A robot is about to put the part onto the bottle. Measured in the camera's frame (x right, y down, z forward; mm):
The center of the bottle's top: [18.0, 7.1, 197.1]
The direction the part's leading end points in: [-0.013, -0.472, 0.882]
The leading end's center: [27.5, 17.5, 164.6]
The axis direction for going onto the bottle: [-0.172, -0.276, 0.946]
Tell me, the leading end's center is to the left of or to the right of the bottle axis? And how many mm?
3.5 mm right
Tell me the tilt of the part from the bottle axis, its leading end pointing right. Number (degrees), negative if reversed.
9
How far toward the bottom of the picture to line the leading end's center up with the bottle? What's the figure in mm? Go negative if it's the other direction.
-0.9
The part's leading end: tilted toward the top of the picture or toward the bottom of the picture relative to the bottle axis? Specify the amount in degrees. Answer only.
12° up
